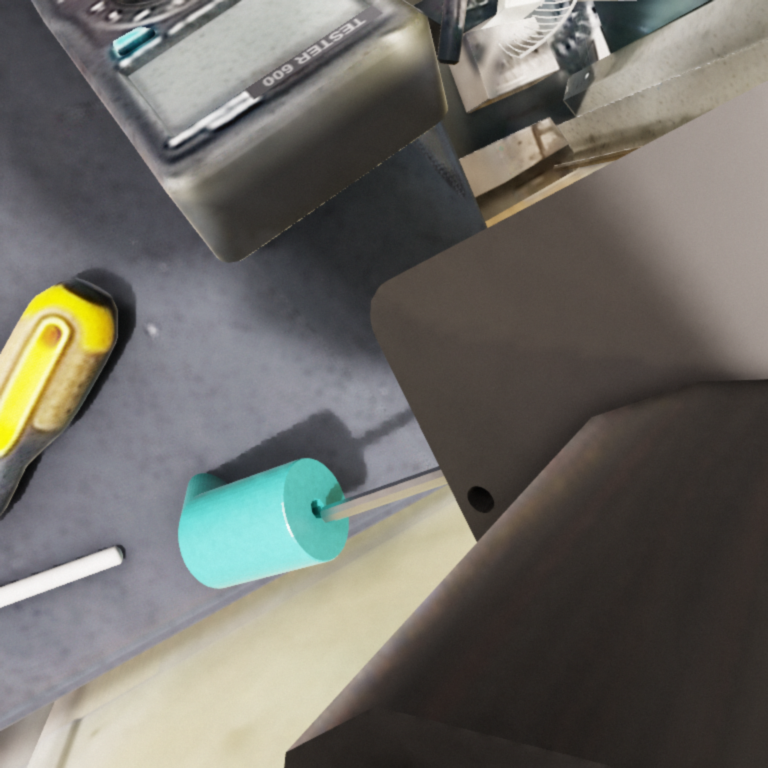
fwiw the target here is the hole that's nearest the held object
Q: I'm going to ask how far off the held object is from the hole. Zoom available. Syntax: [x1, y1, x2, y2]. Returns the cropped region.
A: [280, 440, 390, 550]
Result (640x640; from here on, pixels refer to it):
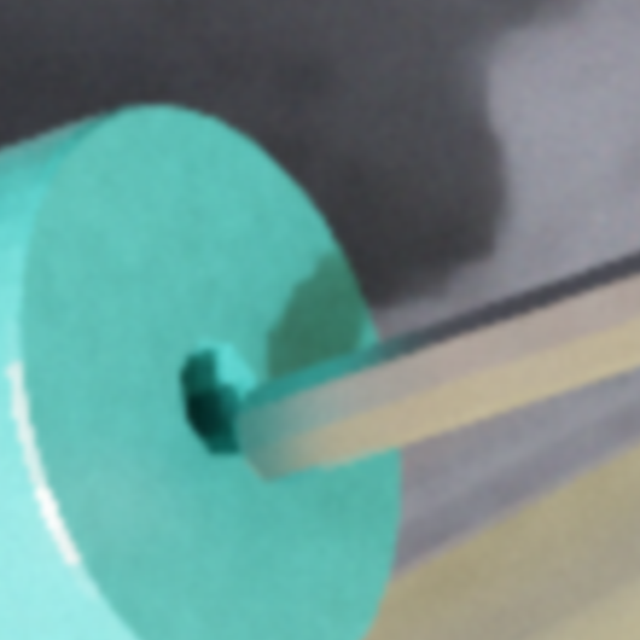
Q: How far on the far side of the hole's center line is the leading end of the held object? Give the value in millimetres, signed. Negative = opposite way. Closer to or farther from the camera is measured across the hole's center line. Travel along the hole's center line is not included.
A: -1.6
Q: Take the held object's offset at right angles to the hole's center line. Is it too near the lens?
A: Yes
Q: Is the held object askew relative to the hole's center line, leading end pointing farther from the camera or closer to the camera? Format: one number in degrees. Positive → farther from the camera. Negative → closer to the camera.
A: -2
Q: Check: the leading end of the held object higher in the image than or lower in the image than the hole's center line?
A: Lower
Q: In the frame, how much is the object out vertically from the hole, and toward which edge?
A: 2.6 mm, toward the bottom edge
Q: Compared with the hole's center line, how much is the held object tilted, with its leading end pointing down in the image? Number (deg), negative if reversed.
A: 2
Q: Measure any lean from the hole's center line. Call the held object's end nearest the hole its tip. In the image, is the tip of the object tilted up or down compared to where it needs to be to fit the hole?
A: down
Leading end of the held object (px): [255, 440]
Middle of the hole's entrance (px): [220, 397]
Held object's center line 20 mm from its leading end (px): [584, 326]
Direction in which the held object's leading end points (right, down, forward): [-0.83, 0.36, 0.42]
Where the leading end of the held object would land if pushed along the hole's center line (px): [216, 452]
